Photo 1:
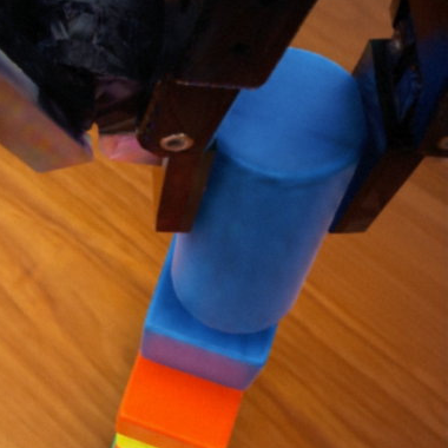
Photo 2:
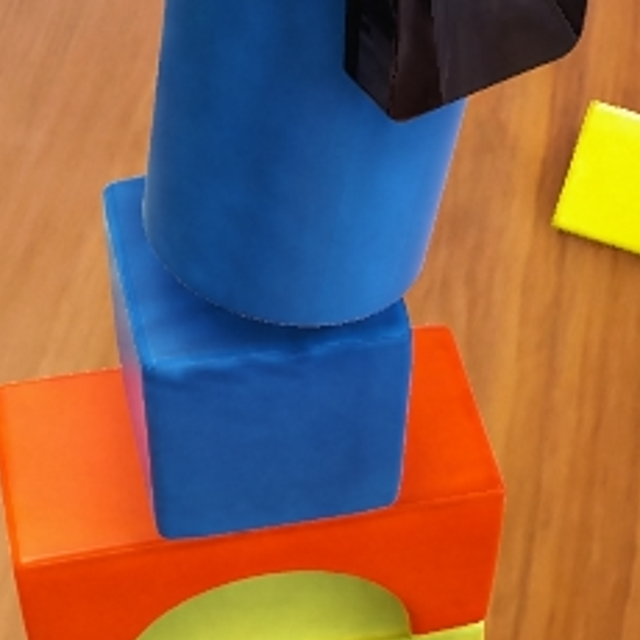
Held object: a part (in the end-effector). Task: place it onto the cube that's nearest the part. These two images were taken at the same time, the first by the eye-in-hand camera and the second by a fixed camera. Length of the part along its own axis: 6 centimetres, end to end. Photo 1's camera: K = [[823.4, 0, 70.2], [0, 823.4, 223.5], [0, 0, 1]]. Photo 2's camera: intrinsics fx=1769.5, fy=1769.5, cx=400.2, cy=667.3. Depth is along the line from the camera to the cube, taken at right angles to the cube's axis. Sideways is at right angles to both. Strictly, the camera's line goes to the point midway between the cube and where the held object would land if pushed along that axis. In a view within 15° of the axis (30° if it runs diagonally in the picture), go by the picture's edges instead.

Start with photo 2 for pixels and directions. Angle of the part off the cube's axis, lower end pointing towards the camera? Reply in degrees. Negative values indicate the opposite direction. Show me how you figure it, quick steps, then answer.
If it were straight, the part would be seen about 47° from end-on
It's seen about 51° from end-on
Its top leans 51 - 47 = 4° further from the camera, so its lower end points nearer to the camera
=> 4

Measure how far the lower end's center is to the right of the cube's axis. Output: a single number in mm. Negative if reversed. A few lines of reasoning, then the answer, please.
Lower end at [284, 234], cube at [253, 251]
Gap along the axis ≈ 3.7 mm
Pushed straight on, it lands at [284, 259]
Its miss has a component of 31.0 px to the right
Scale that way ≈ 9.25 px/mm
Offset = 31.0 / 9.25 = 3.4 mm
=> 3.4

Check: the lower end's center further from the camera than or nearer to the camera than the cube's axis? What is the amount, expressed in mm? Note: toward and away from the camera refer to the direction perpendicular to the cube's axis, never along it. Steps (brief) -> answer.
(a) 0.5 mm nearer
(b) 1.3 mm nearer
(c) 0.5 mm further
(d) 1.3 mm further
Photo 2: lower end at [284, 234], cube at [253, 251]
Photo 1: lower end at [234, 275], cube at [221, 289]
Let g be the gap along the axis, d the offset away from photo 2's camera, and s the offset to the right in photo 2
s ≈ 3.3 mm
In photo 2 it looks 1.8 mm out along the axis: 0.72 g + 0.69 d - 0.01 s = 1.8
In photo 1 it looks 1.6 mm across the axis (right is positive): -0.99 d + 0.1 s = 1.6
Solving: g = 3.8 mm, d = -1.3 mm
=> b

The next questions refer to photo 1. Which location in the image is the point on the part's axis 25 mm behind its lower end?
[252, 219]

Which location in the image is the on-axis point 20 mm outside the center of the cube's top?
[233, 260]

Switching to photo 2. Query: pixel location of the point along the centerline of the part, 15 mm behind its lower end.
[305, 116]

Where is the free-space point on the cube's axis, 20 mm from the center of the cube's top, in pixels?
[249, 101]

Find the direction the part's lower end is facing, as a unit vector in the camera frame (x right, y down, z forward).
[-0.19, 0.60, 0.78]

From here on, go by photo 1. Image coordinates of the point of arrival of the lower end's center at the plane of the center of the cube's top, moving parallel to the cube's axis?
[232, 280]

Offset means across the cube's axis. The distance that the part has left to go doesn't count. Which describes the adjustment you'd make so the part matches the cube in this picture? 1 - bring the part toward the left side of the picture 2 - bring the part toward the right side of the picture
1

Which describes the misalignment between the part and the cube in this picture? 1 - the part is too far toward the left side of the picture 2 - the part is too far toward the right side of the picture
2
